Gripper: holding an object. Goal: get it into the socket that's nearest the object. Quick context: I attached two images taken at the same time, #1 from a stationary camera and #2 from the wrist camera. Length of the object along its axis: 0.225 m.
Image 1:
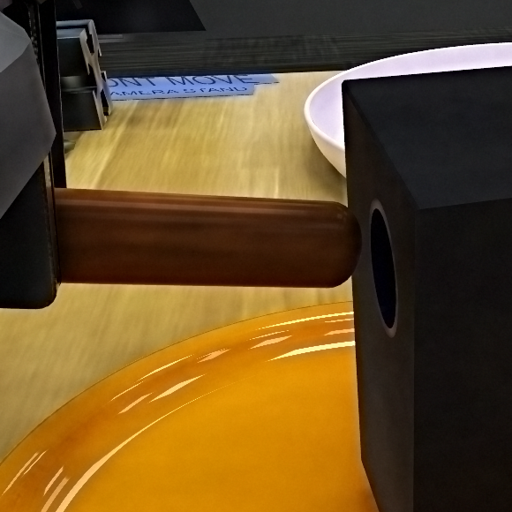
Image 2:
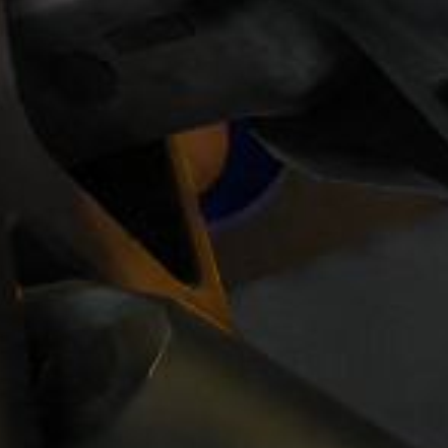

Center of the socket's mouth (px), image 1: (382, 270)
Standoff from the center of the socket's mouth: 3.4 mm
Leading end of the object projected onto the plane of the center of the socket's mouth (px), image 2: (225, 186)
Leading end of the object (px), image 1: (361, 246)
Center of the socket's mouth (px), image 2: (233, 149)
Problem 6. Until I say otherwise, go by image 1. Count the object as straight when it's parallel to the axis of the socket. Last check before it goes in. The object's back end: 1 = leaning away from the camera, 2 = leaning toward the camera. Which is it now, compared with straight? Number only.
2
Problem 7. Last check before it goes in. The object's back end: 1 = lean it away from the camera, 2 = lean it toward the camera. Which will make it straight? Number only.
1
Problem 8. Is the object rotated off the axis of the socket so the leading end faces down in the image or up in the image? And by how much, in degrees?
Down, 10°
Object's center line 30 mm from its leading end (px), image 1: (154, 237)
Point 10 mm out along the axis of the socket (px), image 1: (320, 278)
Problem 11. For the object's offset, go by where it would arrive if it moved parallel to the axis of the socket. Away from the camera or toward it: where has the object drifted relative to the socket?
Toward it
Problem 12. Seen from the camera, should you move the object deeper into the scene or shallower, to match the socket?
Deeper
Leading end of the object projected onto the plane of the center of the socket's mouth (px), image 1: (383, 243)
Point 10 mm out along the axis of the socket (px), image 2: (174, 83)
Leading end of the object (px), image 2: (204, 163)
